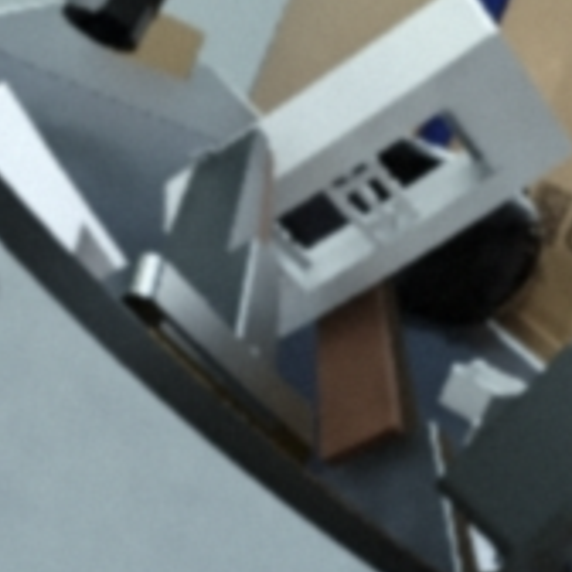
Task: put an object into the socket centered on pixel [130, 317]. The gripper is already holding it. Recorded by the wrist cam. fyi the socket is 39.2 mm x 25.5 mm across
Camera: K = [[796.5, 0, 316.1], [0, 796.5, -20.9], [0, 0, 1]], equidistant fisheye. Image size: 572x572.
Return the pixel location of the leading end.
[215, 267]
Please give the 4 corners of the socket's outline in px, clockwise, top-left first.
[83, 220], [185, 358], [185, 418], [63, 265]
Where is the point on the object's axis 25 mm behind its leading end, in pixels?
[309, 210]
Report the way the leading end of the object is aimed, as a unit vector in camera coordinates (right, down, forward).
[-0.81, 0.58, 0.12]
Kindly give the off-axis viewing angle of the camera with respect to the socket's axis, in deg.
72
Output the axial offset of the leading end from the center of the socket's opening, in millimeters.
17.8
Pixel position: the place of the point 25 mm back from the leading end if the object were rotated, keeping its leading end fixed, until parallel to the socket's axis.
[313, 208]
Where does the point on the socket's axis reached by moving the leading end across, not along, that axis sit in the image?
[203, 275]
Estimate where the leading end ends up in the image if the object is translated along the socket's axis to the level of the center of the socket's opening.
[148, 307]
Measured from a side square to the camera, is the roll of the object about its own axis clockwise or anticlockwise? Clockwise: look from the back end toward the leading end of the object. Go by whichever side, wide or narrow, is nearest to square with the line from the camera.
anticlockwise
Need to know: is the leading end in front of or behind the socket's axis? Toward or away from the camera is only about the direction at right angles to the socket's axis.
behind
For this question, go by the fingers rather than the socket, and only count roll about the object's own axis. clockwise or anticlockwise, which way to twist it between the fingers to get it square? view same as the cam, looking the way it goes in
clockwise
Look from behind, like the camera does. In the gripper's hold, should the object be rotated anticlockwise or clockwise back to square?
It should be rotated clockwise by 6 degrees.
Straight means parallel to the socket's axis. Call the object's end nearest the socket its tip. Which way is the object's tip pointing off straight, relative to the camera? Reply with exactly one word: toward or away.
away
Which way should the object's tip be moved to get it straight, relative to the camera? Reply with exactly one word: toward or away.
toward
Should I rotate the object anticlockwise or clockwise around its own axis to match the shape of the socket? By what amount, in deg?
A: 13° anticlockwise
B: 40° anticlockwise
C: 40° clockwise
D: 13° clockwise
D
